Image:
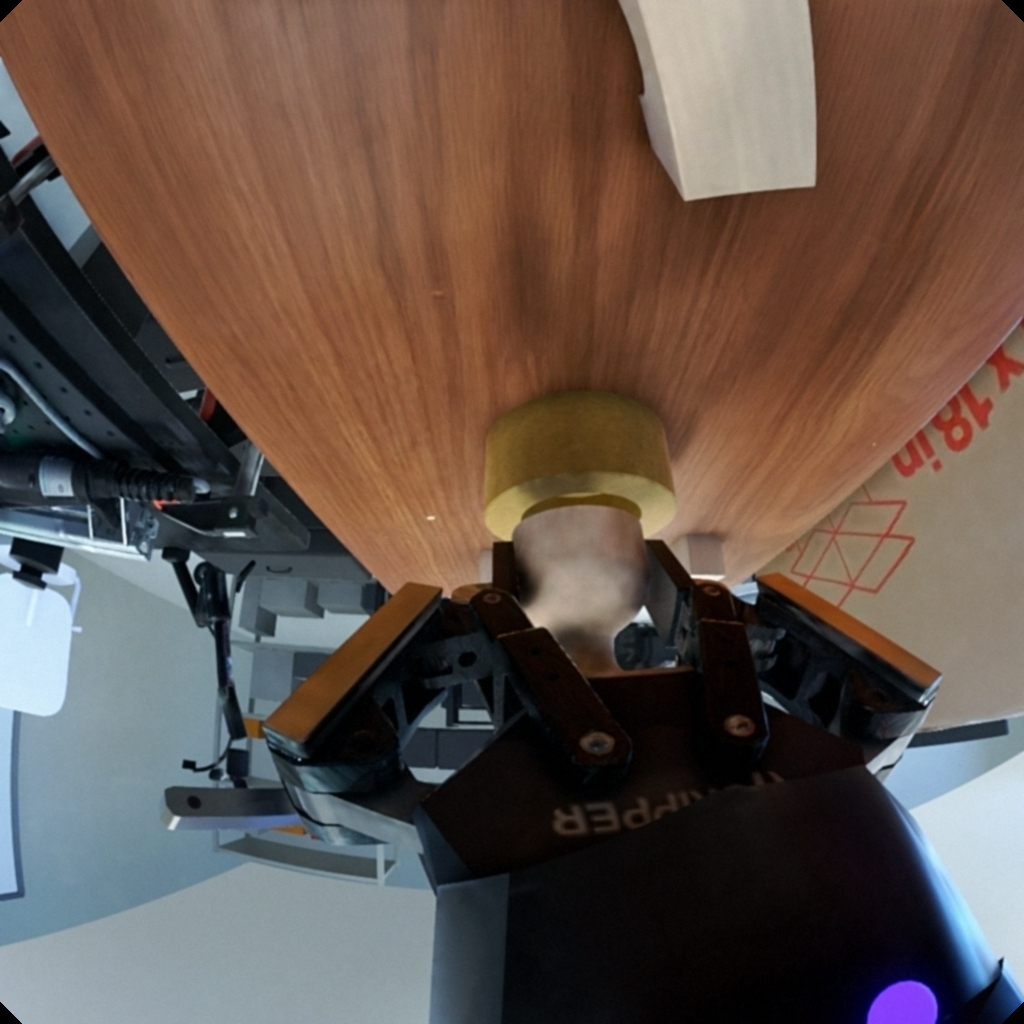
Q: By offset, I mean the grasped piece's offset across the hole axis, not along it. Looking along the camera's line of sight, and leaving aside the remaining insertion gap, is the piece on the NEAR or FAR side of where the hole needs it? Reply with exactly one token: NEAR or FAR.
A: NEAR

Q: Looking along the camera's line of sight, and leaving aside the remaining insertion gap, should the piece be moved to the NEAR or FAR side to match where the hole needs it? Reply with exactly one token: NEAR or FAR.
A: FAR

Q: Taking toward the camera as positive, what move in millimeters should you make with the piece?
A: -27.7 mm

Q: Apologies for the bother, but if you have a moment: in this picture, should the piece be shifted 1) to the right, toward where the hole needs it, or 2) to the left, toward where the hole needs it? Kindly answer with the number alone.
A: 1
